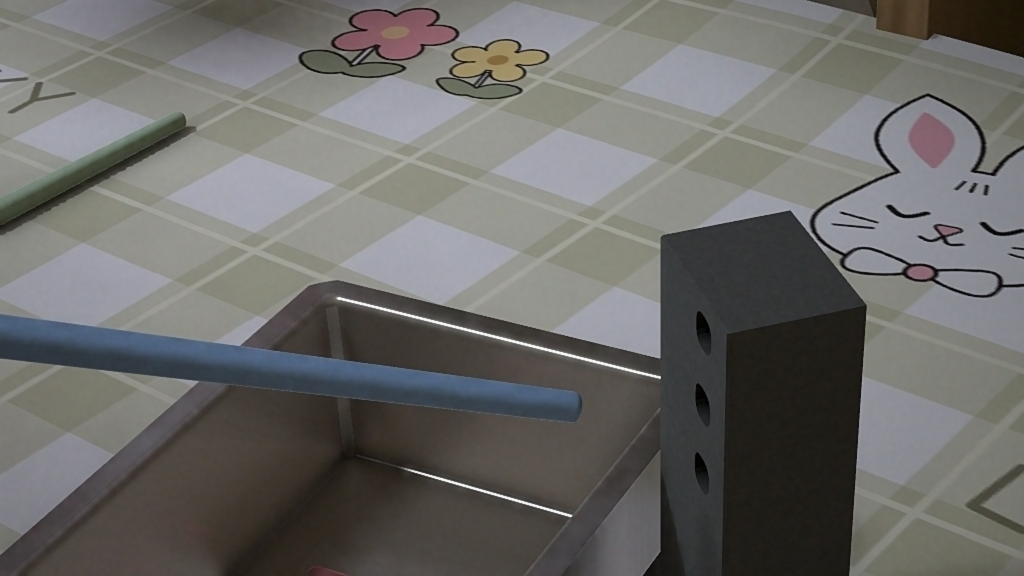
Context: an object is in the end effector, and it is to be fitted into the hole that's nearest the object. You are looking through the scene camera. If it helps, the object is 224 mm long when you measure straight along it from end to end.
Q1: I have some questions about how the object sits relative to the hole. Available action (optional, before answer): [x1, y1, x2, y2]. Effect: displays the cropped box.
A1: [430, 230, 750, 550]
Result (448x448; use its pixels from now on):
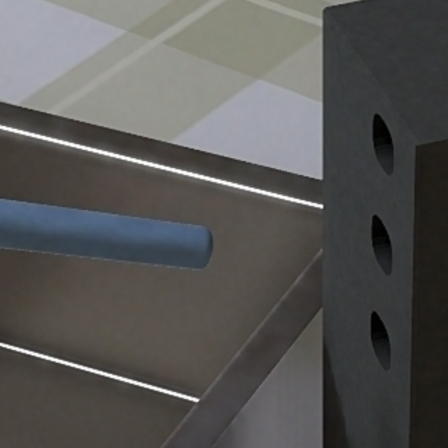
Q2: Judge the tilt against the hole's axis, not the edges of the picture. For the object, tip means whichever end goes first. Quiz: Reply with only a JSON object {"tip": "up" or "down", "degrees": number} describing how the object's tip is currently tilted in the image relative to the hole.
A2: {"tip": "down", "degrees": 19}
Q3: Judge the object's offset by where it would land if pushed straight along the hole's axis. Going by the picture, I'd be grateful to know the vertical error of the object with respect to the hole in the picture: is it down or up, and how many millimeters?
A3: Up, 3.9 mm
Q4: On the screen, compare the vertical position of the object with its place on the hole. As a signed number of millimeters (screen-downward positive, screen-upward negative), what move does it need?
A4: +3.9 mm
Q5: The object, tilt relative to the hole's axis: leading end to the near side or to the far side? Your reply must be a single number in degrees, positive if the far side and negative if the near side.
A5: 0
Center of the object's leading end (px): [210, 249]
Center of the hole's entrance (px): [381, 245]
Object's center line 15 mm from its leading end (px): [90, 234]
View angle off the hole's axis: 73°
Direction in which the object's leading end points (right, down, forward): [0.98, 0.13, 0.18]
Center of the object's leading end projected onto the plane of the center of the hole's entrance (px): [376, 214]
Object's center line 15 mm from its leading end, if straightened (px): [92, 274]
